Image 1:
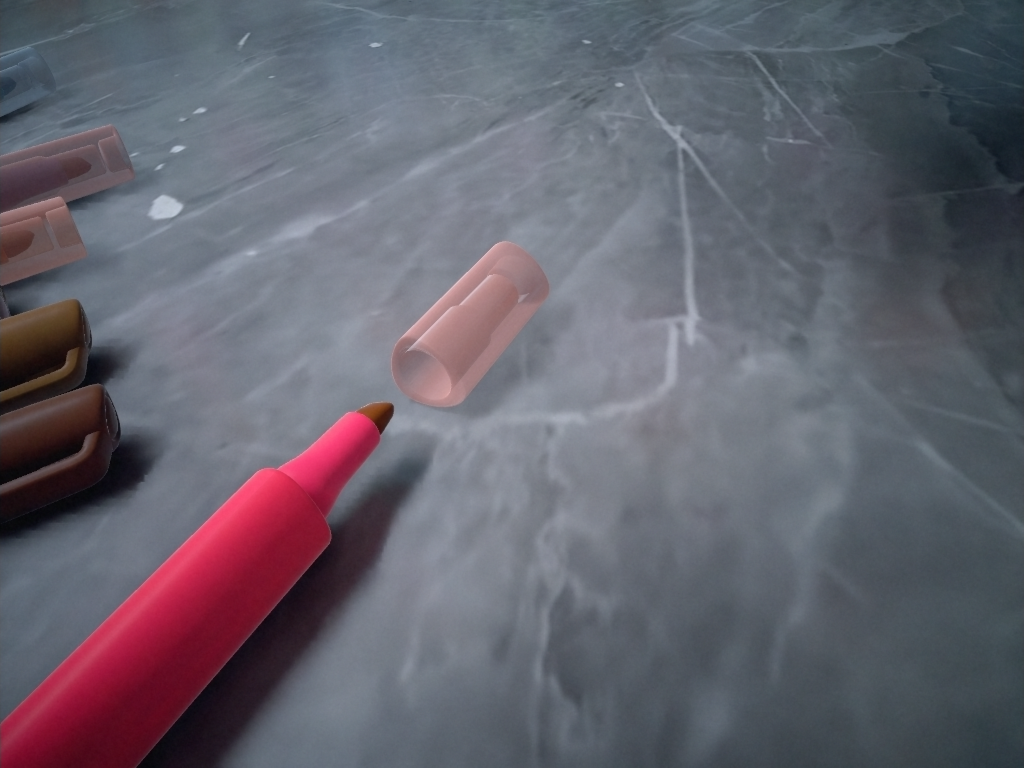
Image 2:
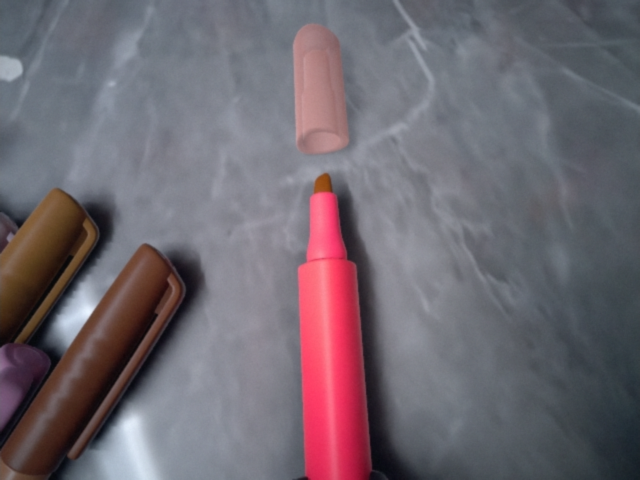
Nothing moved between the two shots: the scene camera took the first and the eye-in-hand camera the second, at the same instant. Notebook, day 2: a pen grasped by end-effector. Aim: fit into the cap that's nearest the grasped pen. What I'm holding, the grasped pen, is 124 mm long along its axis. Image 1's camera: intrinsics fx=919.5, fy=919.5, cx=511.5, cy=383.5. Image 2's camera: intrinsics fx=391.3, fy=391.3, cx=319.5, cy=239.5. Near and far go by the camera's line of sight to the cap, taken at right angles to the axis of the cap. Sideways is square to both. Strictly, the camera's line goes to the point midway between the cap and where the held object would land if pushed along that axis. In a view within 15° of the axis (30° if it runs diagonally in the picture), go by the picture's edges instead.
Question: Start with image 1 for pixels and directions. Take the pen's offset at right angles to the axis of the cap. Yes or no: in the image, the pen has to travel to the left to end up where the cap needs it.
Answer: No
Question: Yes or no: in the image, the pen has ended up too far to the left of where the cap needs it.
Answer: Yes
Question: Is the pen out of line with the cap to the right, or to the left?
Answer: left
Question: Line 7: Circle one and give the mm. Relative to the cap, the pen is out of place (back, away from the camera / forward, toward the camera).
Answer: Forward, toward the camera, 1.7 mm
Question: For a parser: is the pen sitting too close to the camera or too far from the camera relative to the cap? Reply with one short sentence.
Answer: It is too close to the camera.
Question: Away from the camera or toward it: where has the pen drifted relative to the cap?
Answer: Toward it
